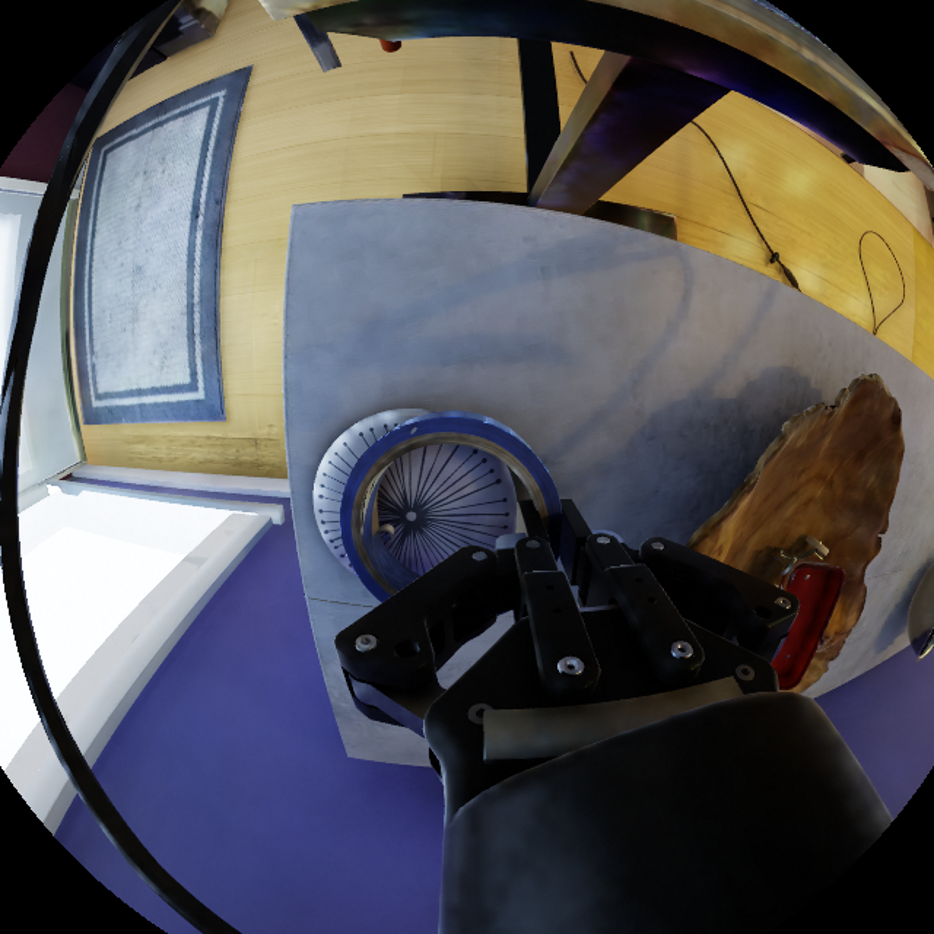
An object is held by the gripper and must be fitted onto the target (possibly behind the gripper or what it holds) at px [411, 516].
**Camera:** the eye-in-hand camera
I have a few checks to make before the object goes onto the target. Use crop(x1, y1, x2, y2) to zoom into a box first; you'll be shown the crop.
crop(210, 330, 700, 820)
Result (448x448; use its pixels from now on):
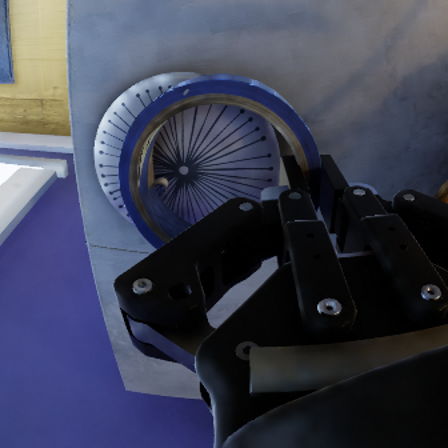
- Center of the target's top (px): [184, 170]
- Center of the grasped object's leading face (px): [221, 167]
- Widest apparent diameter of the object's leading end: 181 px
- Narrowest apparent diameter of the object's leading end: 169 px
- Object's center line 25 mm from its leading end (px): [218, 187]
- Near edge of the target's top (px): [198, 76]
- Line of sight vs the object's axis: 21°
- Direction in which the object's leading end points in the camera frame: [0.00, -0.24, 0.97]
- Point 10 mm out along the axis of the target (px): [182, 179]
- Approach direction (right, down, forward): [-0.01, -0.35, 0.94]
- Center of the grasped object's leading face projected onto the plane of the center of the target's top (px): [221, 161]

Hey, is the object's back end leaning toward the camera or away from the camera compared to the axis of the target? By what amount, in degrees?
Toward, 6°

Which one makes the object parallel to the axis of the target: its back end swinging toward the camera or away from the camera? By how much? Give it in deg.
Away, 6°

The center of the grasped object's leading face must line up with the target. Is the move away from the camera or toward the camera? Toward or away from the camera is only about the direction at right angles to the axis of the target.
Away

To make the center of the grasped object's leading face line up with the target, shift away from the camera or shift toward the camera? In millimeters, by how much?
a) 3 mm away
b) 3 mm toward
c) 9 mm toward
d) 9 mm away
d

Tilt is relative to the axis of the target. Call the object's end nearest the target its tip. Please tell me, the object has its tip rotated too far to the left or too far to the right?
Too far to the right.

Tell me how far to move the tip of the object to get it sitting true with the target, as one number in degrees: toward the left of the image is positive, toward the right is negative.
2°
